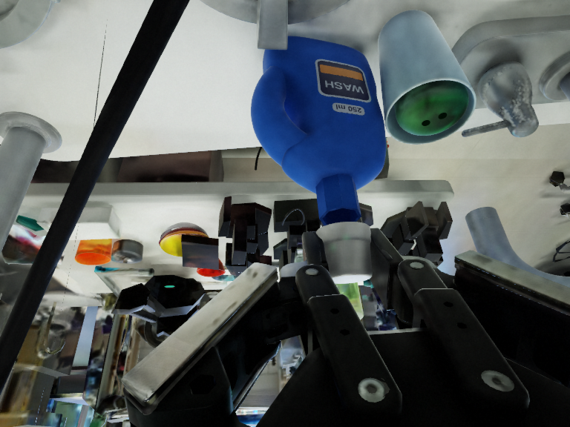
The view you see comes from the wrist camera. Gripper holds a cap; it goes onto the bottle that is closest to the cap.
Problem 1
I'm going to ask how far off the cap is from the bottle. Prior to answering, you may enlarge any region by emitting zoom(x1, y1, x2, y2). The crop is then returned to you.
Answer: zoom(280, 180, 410, 310)
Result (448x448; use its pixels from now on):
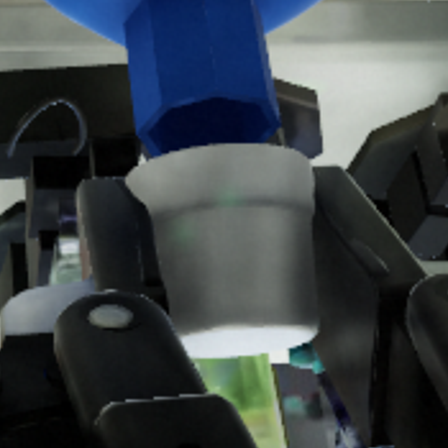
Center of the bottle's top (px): x=208, y=129
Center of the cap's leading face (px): x=216, y=174
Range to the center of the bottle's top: 17.2 cm
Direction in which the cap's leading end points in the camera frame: [-0.05, -0.93, 0.37]
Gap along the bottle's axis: 7.3 mm
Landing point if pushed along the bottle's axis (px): x=209, y=128
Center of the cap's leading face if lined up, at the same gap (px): x=215, y=175
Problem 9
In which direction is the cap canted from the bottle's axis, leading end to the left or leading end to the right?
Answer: Right
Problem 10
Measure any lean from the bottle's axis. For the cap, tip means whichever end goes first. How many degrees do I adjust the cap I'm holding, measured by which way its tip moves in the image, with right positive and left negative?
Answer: -2°
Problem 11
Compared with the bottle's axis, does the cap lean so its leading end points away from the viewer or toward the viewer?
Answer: Toward
